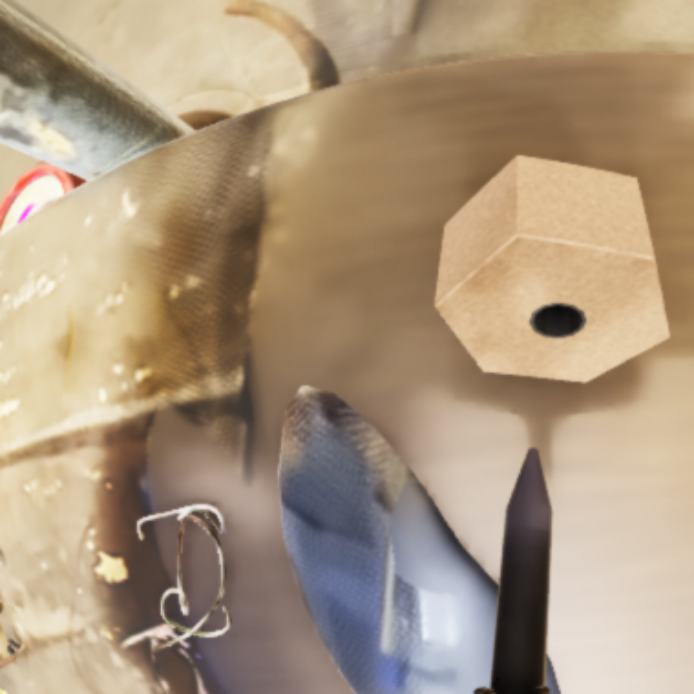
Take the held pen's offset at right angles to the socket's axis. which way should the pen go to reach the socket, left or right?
right
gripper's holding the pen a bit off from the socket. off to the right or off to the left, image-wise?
to the left
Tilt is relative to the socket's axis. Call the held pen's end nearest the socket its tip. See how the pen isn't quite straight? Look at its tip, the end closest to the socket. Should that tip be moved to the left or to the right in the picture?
Left
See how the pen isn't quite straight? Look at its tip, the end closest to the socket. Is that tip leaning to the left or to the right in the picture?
Right
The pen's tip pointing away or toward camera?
toward
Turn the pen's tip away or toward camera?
away
